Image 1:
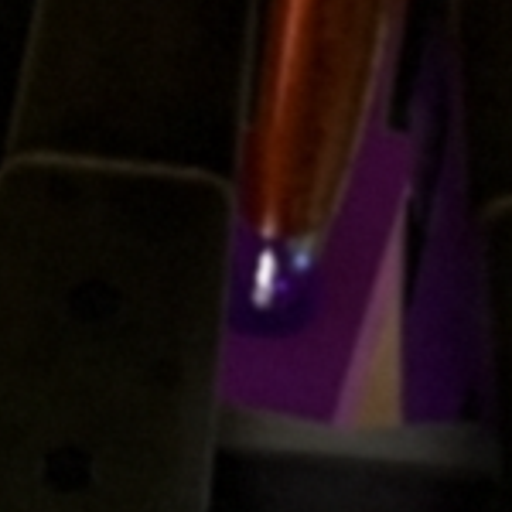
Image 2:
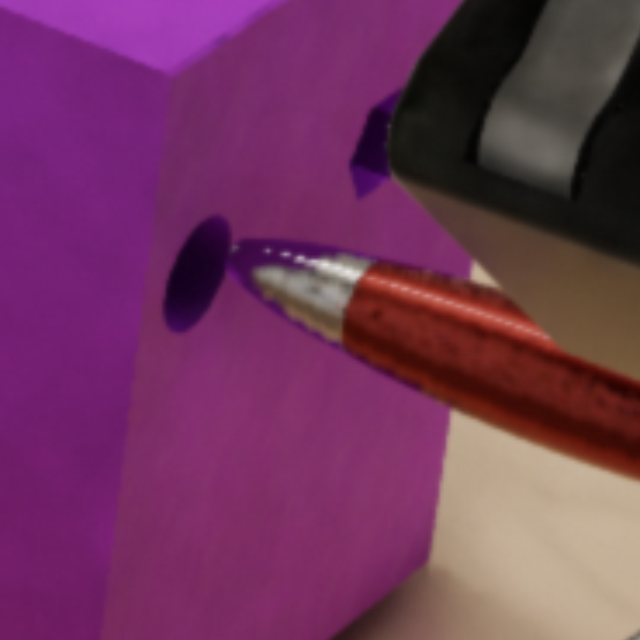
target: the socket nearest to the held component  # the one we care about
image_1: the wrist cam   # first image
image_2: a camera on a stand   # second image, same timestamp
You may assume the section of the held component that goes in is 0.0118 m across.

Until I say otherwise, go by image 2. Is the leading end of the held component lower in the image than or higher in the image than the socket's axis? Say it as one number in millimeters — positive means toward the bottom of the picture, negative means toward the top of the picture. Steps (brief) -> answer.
Leading end at (234, 255), socket at (197, 274)
Gap along the axis ≈ 4.5 mm
Pushed straight in, it lands at (195, 240)
Its miss has a component of 31.2 px toward the top of the picture
Scale that way ≈ 10.23 px/mm
Offset = 31.2 / 10.23 = 3.0 mm
=> -3.0
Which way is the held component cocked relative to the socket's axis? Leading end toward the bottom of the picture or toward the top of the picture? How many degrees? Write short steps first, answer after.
Leading end at (234, 255)
30 mm back along its center line: (498, 360)
If it were straight, that would be at (498, 363)
The difference has a component of 3.3 px toward the top of the picture
At about 10.41 px/mm, that's 3.3 / 10.41 = 0.3 mm
Its tail end leans asin(0.3 / 30) = 1° that way, so its leading end points toward the bottom of the picture
=> Down, 1°
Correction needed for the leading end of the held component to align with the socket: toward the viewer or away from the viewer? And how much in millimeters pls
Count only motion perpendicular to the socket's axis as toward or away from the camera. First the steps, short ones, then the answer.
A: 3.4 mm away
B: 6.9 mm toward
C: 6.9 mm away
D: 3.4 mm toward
Image 2: leading end at (234, 255), socket at (197, 274)
Image 1: leading end at (269, 297), socket at (265, 290)
Let g be the gap along the axis, d the offset away from image 2's camera, and s the offset downward in image 2
s ≈ -3.0 mm
In image 2 it looks 2.7 mm out along the axis: 0.91 g + 0.41 d = 2.7
In image 1 it looks 0.5 mm across the axis (right is positive): -0.74 d + 0.67 s = 0.5
Solving: g = 4.5 mm, d = -3.4 mm
=> A
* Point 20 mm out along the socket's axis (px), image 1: (284, 157)
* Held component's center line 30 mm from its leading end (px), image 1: (300, 88)
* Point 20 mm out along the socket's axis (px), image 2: (371, 345)
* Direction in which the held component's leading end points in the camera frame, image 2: [-0.84, -0.33, 0.43]
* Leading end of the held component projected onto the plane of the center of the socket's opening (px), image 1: (265, 326)
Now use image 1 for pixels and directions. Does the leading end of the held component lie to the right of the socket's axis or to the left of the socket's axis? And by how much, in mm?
Right, 0.6 mm
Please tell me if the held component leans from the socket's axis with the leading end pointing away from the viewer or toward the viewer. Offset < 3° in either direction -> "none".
none
